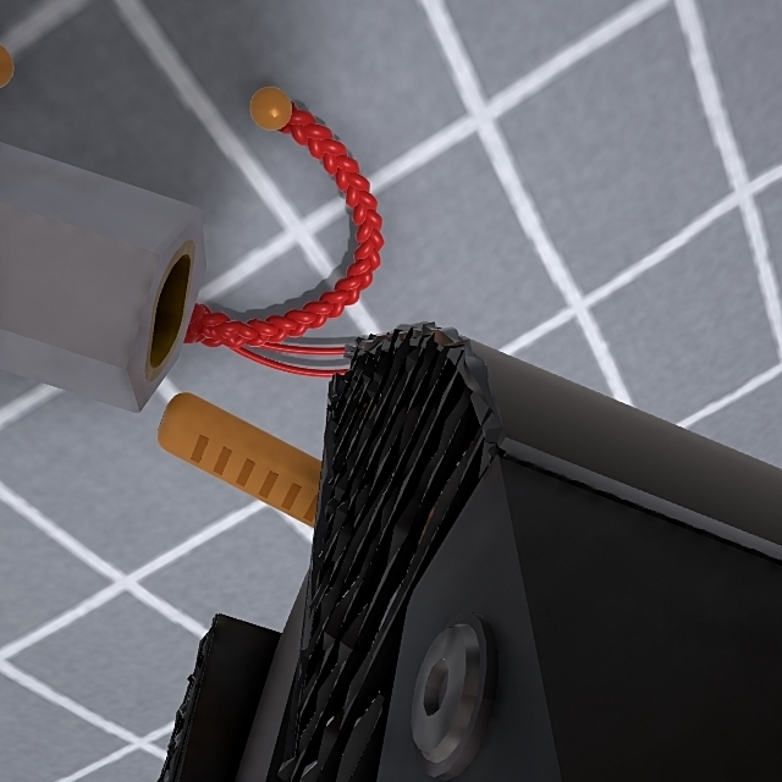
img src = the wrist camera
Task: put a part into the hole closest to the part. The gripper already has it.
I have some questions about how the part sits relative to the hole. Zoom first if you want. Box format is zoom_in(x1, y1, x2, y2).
zoom_in(0, 110, 470, 580)
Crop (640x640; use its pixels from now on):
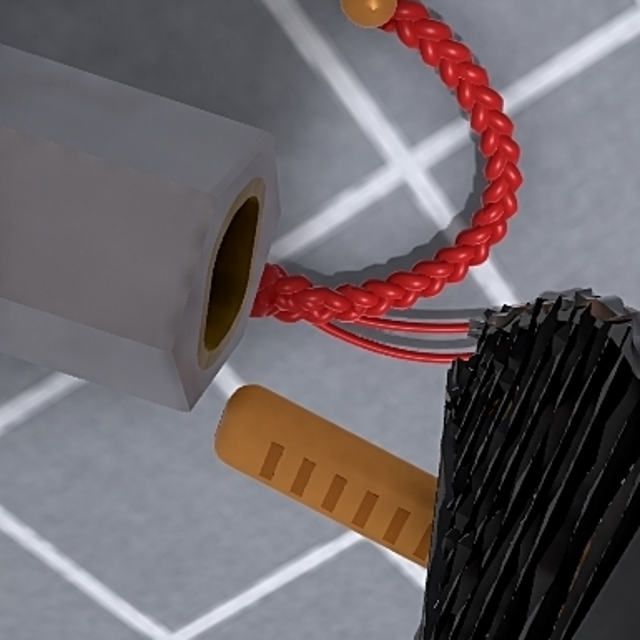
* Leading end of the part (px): (223, 415)
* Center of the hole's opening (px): (231, 275)
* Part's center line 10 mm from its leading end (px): (341, 476)
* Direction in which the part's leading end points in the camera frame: [-0.88, -0.47, -0.04]
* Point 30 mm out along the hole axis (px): (618, 402)
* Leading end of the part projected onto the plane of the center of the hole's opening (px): (196, 406)

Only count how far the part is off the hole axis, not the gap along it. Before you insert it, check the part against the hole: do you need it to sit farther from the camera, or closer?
Closer

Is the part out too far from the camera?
Yes

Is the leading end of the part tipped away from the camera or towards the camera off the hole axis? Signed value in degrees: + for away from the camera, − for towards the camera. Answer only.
-2

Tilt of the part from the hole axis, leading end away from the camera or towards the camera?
Towards

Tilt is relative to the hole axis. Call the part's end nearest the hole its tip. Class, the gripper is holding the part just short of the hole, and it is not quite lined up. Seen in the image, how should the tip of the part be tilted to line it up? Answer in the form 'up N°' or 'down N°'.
down 10°

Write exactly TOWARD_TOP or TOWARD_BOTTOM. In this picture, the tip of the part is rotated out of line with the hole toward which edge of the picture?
TOWARD_TOP
